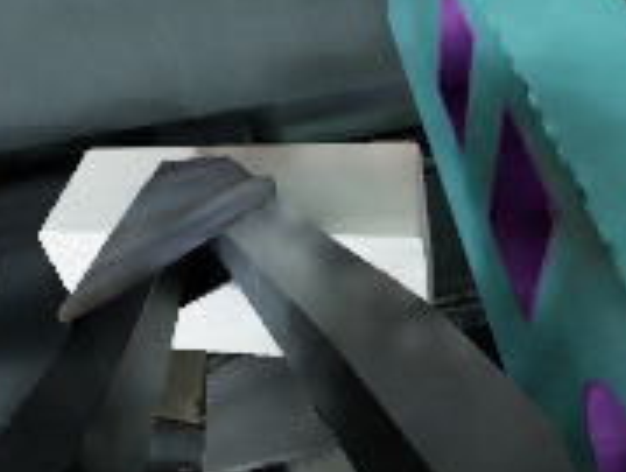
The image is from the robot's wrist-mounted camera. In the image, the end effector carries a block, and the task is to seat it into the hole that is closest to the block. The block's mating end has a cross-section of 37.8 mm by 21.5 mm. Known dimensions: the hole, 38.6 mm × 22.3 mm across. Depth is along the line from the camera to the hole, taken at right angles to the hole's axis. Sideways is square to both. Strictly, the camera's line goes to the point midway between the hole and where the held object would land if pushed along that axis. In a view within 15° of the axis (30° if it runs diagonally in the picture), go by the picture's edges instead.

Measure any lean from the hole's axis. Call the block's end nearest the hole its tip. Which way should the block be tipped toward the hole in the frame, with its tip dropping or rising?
rising
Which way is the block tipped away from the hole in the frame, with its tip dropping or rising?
dropping
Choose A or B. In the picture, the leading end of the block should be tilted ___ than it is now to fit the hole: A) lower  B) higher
B
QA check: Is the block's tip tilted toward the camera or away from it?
The tip is tilted 9° toward the camera.
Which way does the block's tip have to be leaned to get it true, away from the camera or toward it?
Away
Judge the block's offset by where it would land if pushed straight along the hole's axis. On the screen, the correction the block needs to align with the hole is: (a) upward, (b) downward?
(a) upward
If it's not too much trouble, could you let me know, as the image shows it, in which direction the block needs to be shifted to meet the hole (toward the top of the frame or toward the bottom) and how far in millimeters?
Toward the top of the frame, 4.7 mm
